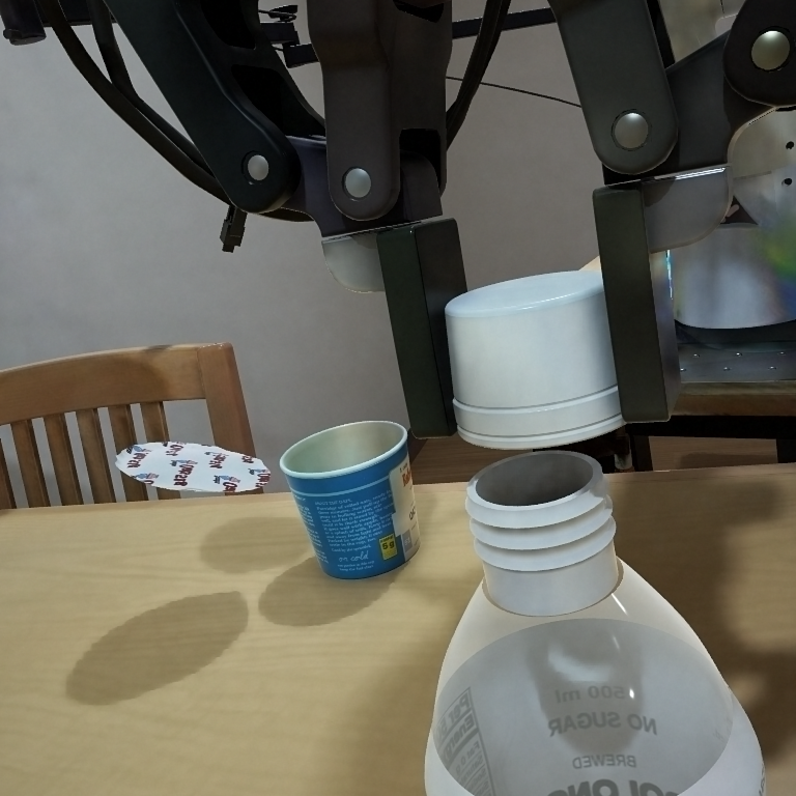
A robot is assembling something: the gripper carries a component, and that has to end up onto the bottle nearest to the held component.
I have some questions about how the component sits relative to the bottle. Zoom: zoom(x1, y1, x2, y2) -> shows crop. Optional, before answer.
zoom(380, 240, 720, 580)
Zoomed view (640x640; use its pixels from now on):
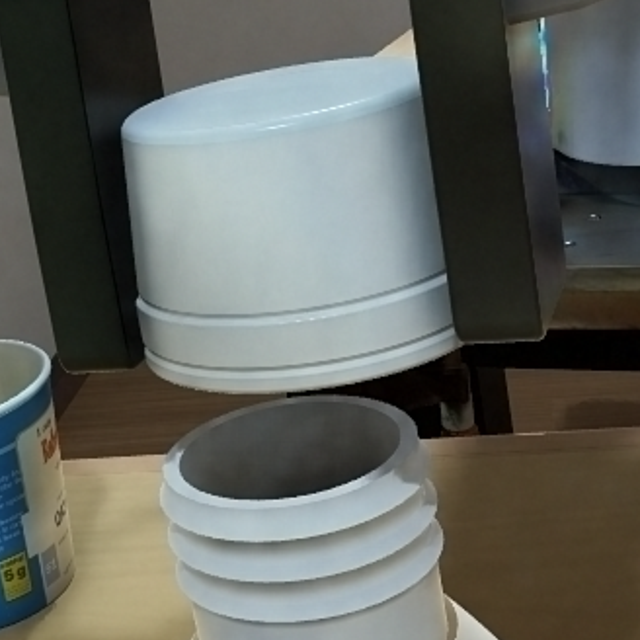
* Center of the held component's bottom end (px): (316,331)
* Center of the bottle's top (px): (288,448)
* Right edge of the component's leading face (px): (492,302)
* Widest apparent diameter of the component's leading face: 353 px
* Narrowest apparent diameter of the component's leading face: 107 px
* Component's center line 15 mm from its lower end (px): (291,178)
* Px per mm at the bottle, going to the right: 10.3
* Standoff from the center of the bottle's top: 12 mm
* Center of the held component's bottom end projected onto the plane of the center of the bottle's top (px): (336,444)
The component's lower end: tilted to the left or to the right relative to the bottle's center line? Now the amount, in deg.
1 deg left
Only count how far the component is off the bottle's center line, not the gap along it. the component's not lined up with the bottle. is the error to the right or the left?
to the right
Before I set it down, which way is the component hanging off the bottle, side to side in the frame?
Right
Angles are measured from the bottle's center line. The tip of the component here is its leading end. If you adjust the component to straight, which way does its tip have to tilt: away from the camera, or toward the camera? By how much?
Away from the camera, 3 degrees
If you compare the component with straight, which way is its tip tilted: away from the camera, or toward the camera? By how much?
Toward the camera, 3 degrees
